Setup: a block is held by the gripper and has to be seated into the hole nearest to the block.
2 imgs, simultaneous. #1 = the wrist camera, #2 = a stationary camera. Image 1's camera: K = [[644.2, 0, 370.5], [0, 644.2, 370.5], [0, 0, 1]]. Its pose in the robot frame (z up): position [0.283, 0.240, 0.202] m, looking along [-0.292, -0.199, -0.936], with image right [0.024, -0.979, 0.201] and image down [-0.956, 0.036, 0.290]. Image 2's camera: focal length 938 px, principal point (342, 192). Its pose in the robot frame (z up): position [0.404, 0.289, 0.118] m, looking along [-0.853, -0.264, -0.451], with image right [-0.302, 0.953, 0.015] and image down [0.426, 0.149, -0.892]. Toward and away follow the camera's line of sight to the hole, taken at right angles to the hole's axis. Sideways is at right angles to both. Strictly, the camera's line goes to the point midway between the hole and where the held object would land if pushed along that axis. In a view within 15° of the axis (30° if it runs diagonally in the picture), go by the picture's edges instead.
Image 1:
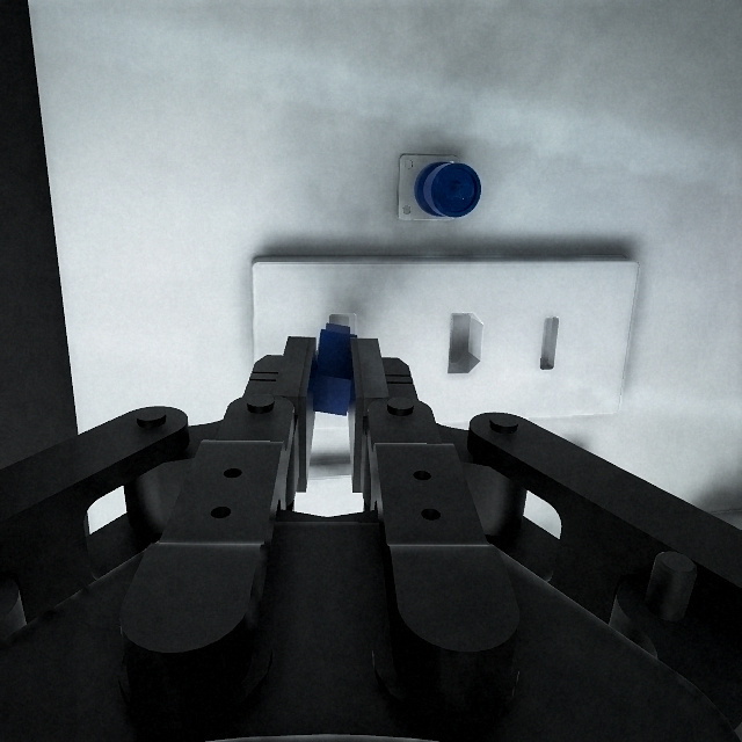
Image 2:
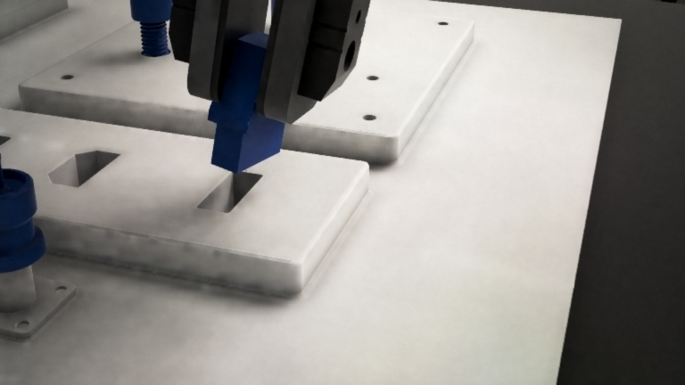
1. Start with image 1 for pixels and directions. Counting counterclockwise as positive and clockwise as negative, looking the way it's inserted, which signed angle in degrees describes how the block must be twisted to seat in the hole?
9°

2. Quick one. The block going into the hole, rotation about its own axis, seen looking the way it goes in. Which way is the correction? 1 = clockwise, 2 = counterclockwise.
2

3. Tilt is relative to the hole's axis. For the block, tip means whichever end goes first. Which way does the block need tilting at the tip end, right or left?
Left

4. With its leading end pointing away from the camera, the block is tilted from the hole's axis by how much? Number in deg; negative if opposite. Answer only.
-1

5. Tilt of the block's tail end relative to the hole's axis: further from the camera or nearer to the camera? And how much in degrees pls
further, 1 degree

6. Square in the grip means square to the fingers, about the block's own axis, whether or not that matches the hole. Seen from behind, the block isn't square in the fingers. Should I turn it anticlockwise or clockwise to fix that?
anticlockwise

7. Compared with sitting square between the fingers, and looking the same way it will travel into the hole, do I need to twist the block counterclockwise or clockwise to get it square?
counterclockwise

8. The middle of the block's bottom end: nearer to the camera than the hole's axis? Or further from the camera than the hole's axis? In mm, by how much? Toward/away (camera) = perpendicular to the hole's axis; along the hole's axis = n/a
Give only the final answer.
nearer, 2.2 mm

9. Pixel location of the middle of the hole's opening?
(342, 347)

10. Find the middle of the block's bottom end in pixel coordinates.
(332, 355)

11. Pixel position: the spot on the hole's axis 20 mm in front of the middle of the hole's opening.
(354, 367)

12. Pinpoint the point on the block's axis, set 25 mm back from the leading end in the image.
(331, 393)

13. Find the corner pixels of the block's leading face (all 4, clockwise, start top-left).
(326, 322), (350, 326), (338, 387), (315, 383)

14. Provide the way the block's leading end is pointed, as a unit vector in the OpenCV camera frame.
[-0.04, -0.39, 0.92]

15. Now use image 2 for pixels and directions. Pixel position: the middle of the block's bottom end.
(246, 157)

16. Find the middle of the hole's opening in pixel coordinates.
(230, 190)

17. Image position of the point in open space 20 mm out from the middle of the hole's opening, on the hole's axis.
(227, 105)

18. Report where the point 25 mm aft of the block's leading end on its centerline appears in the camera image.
(264, 45)

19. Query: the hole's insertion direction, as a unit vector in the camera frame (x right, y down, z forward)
[-0.01, 0.89, 0.45]

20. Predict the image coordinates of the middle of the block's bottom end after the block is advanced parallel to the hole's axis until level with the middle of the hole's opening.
(247, 193)

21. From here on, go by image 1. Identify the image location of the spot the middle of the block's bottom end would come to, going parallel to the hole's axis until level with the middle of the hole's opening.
(328, 347)
